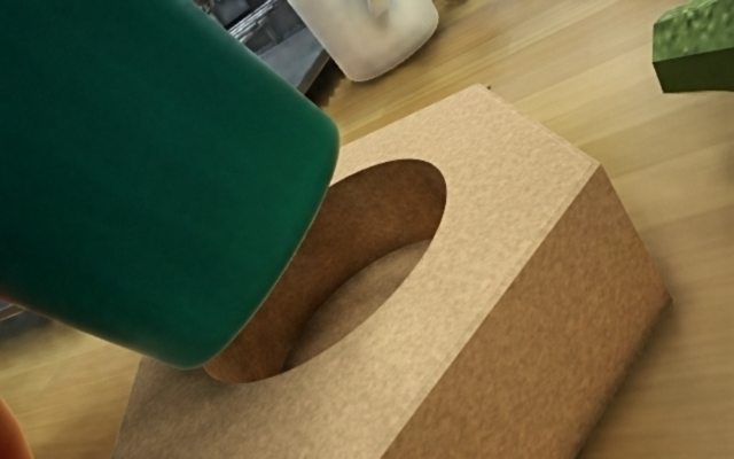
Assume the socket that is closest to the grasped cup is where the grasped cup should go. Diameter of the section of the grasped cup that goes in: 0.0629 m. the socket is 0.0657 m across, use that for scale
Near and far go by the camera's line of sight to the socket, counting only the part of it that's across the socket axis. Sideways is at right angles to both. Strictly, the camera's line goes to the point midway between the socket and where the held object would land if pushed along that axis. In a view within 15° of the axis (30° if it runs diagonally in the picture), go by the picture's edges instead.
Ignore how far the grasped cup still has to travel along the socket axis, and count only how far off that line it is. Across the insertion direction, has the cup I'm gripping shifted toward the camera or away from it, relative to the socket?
It has shifted toward the camera.

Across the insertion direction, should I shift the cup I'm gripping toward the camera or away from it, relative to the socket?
I should shift it away from the camera.

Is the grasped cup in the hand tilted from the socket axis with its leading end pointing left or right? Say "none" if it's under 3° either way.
Right

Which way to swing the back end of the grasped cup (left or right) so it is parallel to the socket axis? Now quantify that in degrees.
17° right

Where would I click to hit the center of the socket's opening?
[316, 258]

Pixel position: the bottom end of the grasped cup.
[265, 245]

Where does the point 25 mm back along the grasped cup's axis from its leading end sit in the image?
[156, 181]

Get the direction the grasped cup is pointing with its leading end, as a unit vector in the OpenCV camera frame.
[0.80, 0.52, 0.32]

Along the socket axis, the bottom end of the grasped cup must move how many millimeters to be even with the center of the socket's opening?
10.5 mm

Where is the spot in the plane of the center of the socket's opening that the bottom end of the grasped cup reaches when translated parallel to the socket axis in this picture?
[295, 279]

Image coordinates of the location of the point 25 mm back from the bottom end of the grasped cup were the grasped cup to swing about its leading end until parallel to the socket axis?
[182, 154]

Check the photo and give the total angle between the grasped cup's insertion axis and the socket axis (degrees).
19
